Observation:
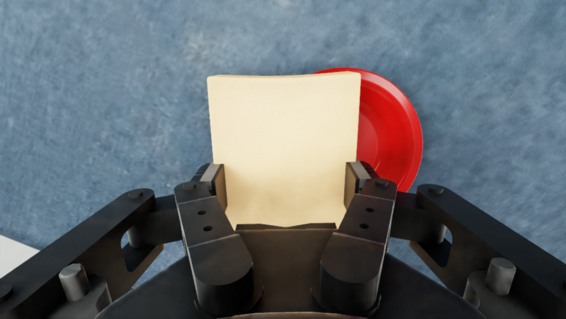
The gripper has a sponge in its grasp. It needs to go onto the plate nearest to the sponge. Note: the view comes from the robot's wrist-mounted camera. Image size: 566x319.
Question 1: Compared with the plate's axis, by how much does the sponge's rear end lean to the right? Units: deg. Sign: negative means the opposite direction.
0

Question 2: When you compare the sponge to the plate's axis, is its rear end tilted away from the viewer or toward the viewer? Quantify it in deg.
toward, 1°

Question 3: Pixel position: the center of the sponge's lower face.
(284, 167)

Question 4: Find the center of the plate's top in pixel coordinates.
(338, 156)

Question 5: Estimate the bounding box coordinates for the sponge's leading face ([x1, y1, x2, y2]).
[214, 71, 351, 246]

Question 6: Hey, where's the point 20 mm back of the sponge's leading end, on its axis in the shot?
(284, 181)

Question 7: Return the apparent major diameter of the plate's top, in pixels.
173 px

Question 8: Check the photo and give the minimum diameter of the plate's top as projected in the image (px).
159 px

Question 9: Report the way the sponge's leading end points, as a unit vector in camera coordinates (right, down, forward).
[0.00, -0.32, 0.95]

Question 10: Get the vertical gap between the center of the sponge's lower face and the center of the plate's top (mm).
3.9 mm

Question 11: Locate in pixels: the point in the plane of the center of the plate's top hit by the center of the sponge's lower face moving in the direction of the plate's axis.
(284, 165)

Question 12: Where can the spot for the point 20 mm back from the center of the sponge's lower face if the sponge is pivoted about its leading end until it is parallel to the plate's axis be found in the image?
(285, 182)

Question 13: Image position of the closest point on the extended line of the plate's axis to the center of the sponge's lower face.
(339, 158)
